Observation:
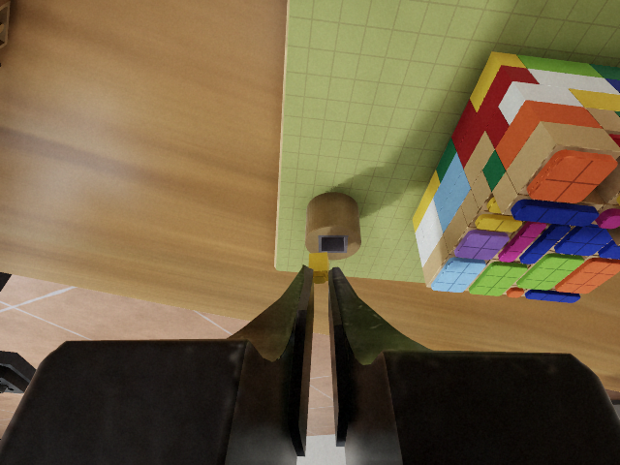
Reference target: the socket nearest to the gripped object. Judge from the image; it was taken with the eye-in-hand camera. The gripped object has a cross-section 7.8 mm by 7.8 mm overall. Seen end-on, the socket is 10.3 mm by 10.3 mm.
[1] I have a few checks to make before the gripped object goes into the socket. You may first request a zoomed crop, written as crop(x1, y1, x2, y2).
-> crop(280, 200, 380, 300)
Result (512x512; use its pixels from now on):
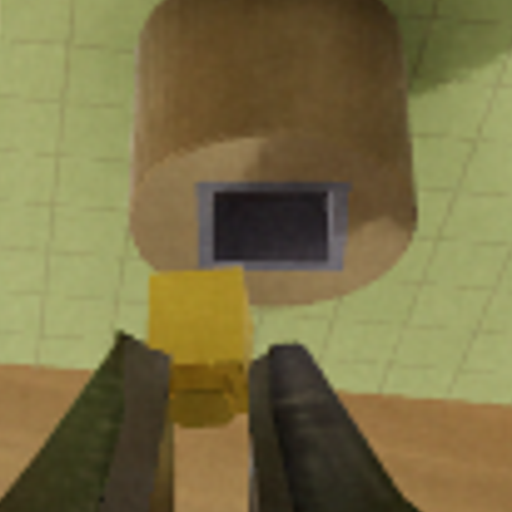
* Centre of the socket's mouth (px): [272, 227]
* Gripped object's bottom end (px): [201, 297]
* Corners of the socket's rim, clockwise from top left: [211, 190], [334, 190], [329, 262], [212, 262]
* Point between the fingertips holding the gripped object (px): [202, 331]
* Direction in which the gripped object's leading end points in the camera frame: [0.02, -0.76, 0.65]
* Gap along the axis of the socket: 6 mm
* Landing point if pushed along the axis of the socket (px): [202, 241]
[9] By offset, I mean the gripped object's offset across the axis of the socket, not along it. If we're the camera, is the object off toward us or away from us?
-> away from us
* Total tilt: 1°
